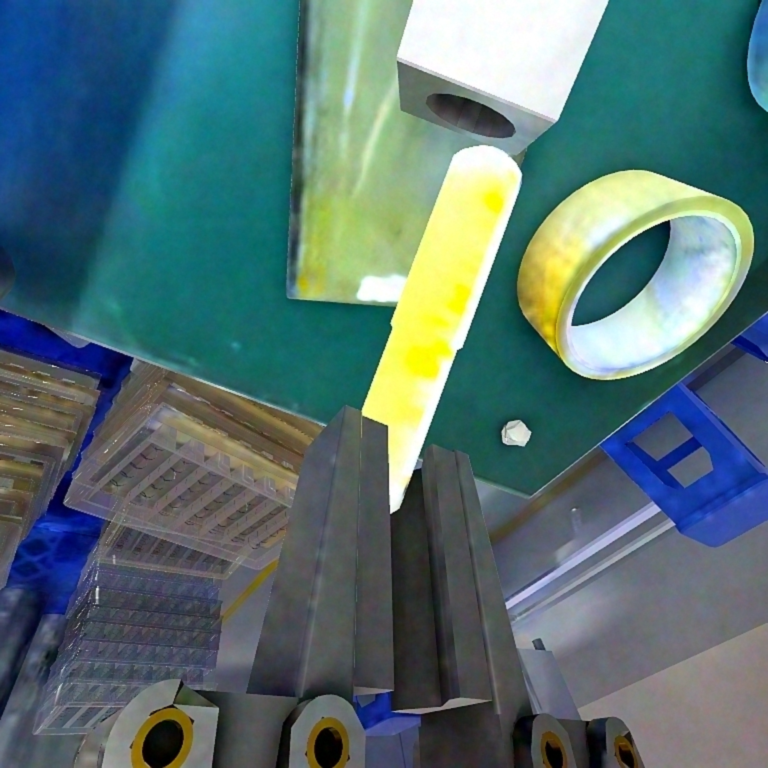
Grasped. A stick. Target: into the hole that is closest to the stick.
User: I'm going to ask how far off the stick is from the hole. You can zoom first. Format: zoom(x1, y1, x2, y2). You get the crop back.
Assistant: zoom(280, 70, 660, 450)
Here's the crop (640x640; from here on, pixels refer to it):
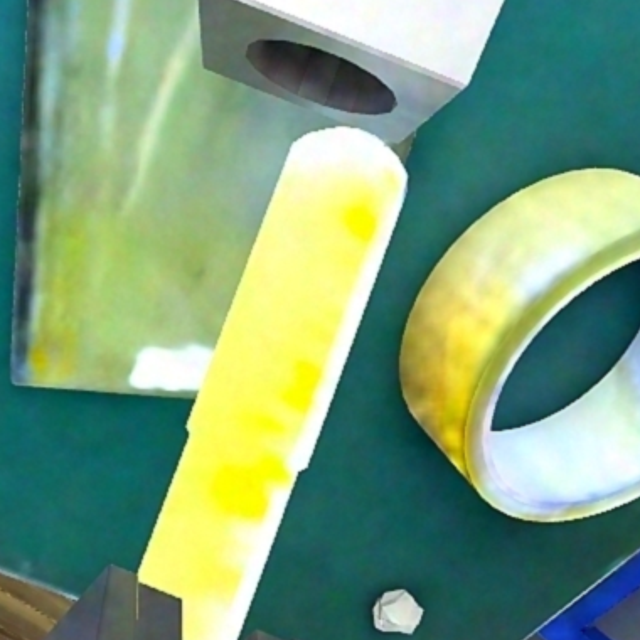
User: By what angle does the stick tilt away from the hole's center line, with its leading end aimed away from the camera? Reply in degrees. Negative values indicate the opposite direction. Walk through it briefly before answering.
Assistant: If it were straight, the stick would be seen about 78° from end-on
It's seen about 57° from end-on
Its back end leans 78 - 57 = 21° closer to the camera, so its leading end points farther from the camera
Answer: 21
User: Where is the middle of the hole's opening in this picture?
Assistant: (320,79)
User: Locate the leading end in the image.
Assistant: (352,157)
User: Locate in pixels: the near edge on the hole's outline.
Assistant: (327,51)
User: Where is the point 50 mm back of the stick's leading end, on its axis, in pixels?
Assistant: (251,429)
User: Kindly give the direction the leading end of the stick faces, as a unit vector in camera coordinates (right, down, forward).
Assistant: [0.35, -0.94, 0.06]
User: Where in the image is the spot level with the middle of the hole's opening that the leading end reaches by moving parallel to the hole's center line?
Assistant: (374,99)
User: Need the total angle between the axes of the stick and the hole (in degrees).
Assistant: 22°
